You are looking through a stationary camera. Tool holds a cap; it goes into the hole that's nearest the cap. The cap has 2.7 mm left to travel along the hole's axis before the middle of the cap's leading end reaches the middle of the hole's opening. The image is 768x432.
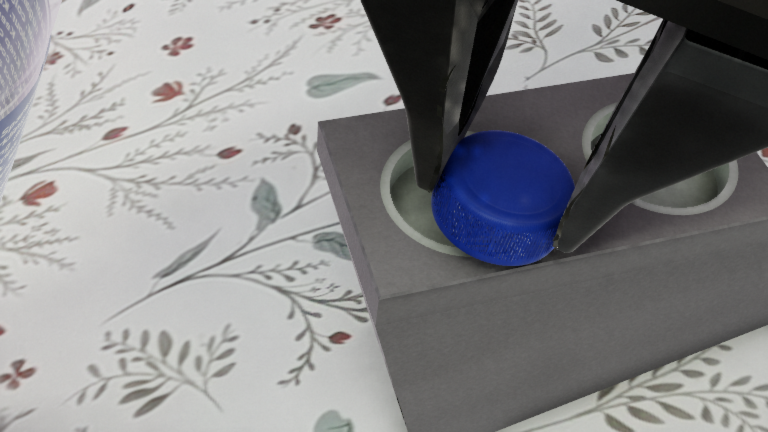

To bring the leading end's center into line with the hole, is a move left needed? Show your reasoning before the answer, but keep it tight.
Leading end at (496, 212), hole at (463, 189)
Gap along the axis ≈ 2.7 mm
Pushed straight in, it lands at (493, 220)
Its miss has a component of 37.5 px right
Scale that way ≈ 4.35 px/mm
Offset = 37.5 / 4.35 = 8.6 mm
Answer: yes
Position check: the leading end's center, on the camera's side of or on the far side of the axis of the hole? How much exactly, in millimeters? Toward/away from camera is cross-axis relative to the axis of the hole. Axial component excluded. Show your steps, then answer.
Leading end at (496, 212), hole at (463, 189)
Gap along the axis ≈ 2.7 mm
Pushed straight in, it lands at (493, 220)
Its miss has a component of 22.3 px towards the camera
Scale that way ≈ 3.28 px/mm
Offset = 22.3 / 3.28 = 6.8 mm
Answer: camera's side, 6.8 mm
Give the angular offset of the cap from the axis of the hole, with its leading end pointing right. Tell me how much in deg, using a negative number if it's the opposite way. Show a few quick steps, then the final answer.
Leading end at (496, 212)
10 mm back along its center line: (509, 182)
If it were straight, that would be at (504, 183)
The difference has a component of 4.4 px right
At about 4.65 px/mm, that's 4.4 / 4.65 = 0.9 mm
Its tail end leans asin(0.9 / 10) = 5° that way, so its leading end points left
Answer: -5
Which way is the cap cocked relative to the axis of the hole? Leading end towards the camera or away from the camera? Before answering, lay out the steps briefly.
Leading end at (496, 212)
10 mm back along its center line: (509, 182)
If it were straight, that would be at (504, 183)
The difference has a component of 2.2 px away from the camera
At about 3.4 px/mm, that's 2.2 / 3.4 = 0.6 mm
Its tail end leans asin(0.6 / 10) = 3° that way, so its leading end points towards the camera
Answer: towards
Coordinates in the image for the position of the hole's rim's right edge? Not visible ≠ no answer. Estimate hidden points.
(535, 207)
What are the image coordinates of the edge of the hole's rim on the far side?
(477, 138)
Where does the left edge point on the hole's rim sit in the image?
(391, 171)
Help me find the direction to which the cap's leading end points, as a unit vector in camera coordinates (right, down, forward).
[-0.18, 0.64, 0.74]
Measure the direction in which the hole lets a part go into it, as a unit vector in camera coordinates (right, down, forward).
[-0.08, 0.62, 0.78]
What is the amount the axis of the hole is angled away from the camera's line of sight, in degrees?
42°
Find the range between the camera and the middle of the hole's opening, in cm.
20.1 cm
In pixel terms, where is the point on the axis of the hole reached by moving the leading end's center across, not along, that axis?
(464, 181)
